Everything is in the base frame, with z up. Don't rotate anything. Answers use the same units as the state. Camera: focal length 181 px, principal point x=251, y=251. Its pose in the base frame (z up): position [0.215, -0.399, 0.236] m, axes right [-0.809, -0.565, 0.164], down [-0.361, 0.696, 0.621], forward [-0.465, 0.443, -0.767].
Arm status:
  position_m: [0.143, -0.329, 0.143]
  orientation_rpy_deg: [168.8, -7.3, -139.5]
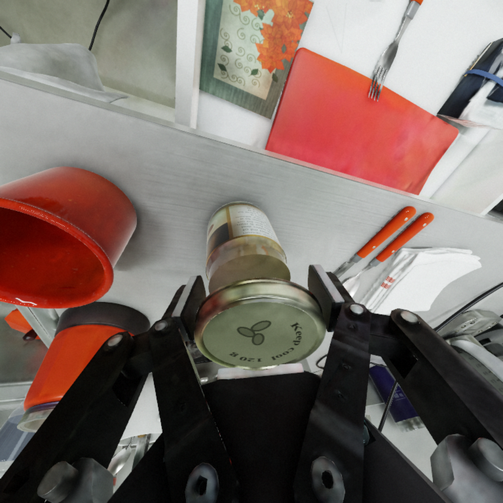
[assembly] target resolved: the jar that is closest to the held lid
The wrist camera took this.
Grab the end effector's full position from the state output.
[0.143, -0.329, 0.143]

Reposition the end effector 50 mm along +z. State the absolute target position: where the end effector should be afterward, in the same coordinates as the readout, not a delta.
[0.143, -0.329, 0.193]
